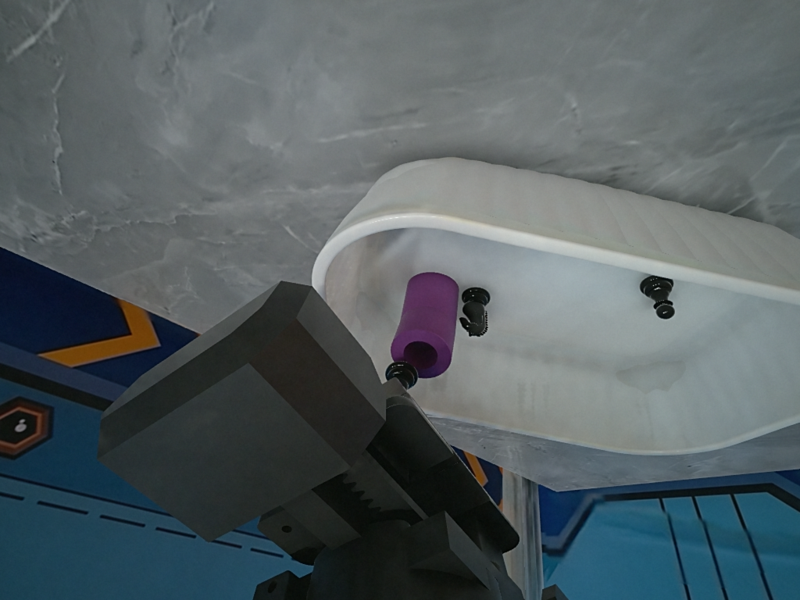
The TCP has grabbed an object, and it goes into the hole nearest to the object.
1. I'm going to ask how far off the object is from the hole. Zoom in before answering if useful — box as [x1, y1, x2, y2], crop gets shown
[350, 310, 460, 420]
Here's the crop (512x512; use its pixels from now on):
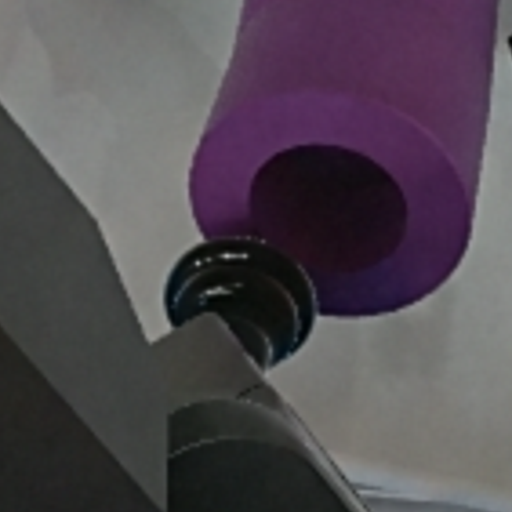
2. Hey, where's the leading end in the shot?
(242, 294)
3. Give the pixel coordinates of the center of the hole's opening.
(327, 209)
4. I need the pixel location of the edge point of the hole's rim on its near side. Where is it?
(346, 147)
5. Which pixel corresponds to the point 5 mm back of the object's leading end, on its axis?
(235, 320)
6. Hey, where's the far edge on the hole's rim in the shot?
(309, 268)
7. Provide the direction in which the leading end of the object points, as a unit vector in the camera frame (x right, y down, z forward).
[0.16, -0.46, 0.87]
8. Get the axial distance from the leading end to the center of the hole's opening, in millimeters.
5.2
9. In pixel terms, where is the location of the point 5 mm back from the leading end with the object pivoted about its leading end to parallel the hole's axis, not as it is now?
(233, 322)
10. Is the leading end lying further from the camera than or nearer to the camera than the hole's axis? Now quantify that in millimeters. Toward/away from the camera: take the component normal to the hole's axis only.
12.1 mm further
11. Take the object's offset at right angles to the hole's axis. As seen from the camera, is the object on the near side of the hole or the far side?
far
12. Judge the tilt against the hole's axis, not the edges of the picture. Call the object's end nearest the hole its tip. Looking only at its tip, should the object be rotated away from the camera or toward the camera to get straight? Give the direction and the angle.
Toward the camera, 3°
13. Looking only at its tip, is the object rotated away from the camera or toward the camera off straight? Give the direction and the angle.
Away from the camera, 3°
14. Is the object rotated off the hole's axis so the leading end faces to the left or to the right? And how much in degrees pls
2 degrees left
